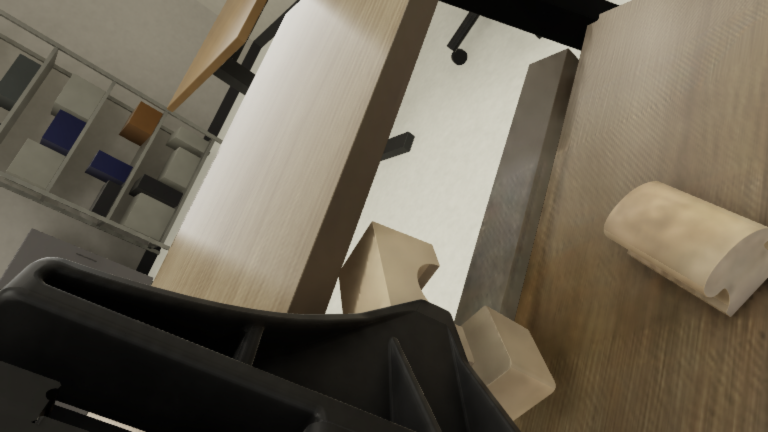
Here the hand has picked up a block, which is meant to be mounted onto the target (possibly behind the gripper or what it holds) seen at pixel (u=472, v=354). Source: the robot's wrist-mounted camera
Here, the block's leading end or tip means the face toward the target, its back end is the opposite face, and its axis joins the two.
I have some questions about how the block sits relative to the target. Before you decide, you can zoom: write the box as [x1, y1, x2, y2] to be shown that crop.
[290, 152, 570, 432]
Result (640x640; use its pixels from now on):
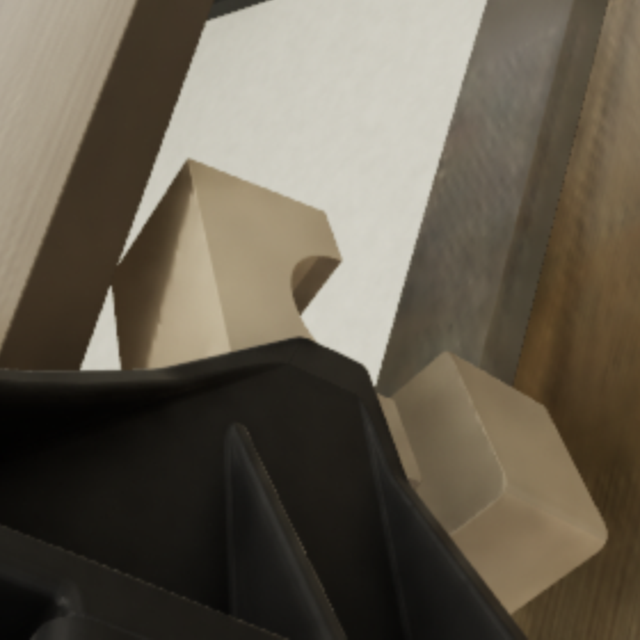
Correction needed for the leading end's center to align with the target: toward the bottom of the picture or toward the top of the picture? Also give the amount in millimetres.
down, 3.8 mm
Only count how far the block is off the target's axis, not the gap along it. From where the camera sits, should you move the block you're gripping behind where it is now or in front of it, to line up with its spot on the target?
In front
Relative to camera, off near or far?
Far
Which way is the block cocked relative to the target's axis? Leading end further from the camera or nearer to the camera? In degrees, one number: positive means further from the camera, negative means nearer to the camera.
-9
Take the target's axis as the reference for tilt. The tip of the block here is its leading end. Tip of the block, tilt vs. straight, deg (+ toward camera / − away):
9°
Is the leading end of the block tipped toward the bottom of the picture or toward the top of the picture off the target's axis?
up
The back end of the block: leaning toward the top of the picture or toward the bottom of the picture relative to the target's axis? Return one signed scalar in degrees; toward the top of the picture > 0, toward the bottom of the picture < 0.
-8
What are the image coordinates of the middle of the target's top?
(416, 462)
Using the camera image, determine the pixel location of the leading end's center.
(319, 388)
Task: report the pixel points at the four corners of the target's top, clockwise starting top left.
(335, 440), (446, 346), (512, 488), (384, 586)
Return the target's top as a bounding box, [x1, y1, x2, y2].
[335, 346, 512, 586]
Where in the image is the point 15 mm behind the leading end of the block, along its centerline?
(242, 363)
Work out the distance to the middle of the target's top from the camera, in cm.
21.1 cm
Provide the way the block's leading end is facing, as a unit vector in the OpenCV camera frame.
[0.86, 0.34, 0.38]
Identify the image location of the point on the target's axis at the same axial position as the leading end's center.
(323, 416)
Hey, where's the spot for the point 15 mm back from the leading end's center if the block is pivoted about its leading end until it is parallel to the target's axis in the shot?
(254, 355)
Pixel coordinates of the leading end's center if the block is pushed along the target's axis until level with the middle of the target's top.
(411, 435)
